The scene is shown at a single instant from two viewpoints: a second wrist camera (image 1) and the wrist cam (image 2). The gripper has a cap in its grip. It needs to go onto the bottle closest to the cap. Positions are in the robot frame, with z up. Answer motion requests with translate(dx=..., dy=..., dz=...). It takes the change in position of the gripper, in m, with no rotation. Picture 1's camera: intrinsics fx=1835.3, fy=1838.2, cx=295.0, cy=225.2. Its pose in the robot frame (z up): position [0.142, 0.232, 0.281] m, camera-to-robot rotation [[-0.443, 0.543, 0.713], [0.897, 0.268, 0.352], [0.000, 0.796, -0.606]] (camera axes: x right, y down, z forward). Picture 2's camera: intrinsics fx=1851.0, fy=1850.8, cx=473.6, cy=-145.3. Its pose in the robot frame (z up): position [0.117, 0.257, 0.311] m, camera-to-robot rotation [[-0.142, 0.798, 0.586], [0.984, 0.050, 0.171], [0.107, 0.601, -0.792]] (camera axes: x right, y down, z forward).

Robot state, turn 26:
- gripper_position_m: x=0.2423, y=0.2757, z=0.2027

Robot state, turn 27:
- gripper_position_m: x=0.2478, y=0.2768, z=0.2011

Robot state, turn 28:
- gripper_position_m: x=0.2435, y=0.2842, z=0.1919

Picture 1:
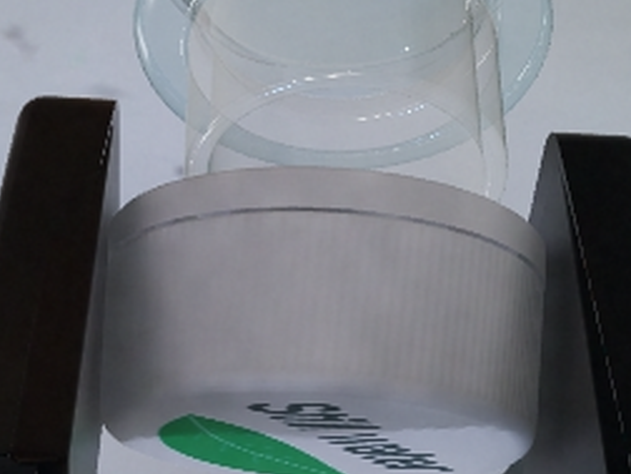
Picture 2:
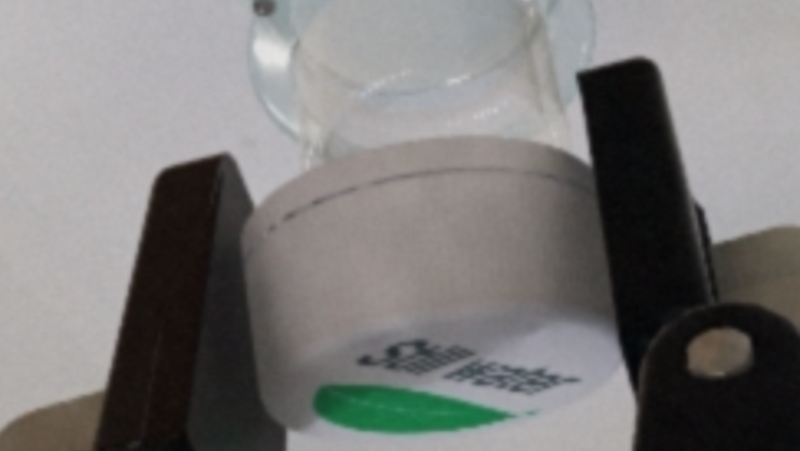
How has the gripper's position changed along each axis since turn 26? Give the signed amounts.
x=0.0012, y=0.0085, z=-0.0108
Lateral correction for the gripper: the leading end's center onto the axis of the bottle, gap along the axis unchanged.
translate(dx=0.0001, dy=0.0018, dz=0.0000)
